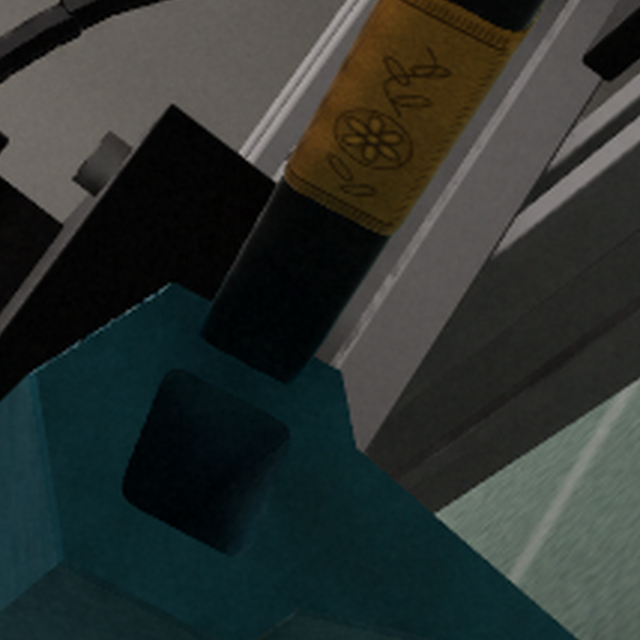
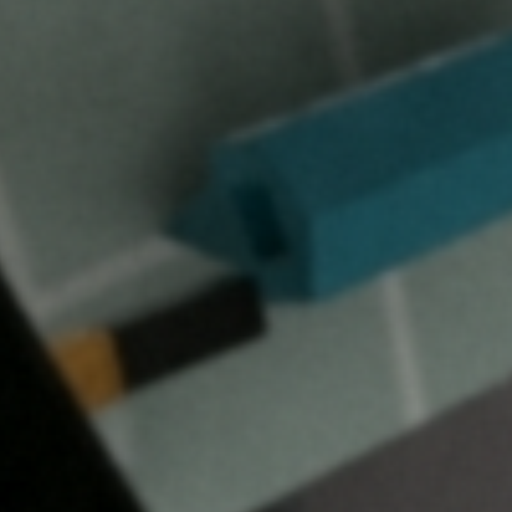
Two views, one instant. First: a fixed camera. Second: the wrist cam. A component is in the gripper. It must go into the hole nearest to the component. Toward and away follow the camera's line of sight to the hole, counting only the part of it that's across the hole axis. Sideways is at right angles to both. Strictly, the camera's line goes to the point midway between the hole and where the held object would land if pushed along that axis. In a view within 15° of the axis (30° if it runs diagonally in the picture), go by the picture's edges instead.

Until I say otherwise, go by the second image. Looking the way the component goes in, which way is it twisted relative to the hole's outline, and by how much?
Clockwise, 6°
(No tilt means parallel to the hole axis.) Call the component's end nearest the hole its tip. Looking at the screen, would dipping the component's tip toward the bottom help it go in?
No
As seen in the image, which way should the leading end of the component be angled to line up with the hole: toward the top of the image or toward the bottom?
top
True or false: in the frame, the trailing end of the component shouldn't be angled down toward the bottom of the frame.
False
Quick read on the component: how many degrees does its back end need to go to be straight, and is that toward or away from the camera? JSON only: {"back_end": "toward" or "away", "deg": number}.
{"back_end": "away", "deg": 11}
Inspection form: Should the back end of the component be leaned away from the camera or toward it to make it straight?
The back end should be leaned 11° away from the camera.
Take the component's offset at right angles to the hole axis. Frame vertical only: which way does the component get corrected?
Toward the top
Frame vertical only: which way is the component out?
Toward the bottom
